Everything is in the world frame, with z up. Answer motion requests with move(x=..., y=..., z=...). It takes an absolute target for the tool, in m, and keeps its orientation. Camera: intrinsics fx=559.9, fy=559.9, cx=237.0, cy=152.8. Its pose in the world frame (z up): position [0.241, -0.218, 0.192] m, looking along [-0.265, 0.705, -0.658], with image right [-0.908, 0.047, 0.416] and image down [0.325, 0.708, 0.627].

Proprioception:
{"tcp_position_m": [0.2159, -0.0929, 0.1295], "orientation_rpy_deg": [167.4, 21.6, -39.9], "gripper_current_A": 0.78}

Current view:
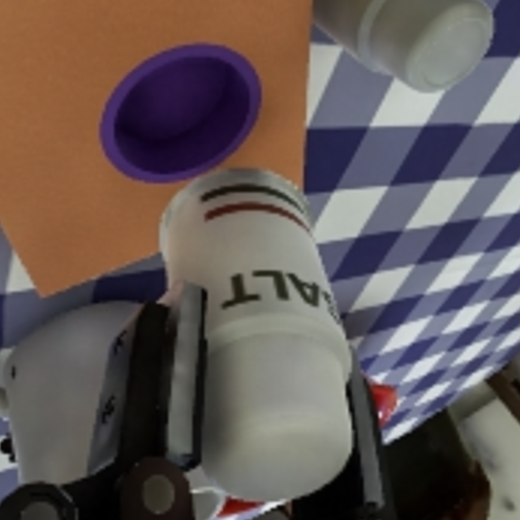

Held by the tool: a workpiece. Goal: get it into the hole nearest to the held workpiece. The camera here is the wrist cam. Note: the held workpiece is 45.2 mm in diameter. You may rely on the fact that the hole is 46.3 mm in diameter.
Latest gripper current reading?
0.78 A
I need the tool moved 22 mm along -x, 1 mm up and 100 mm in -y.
move(x=0.1939, y=-0.1929, z=0.1305)
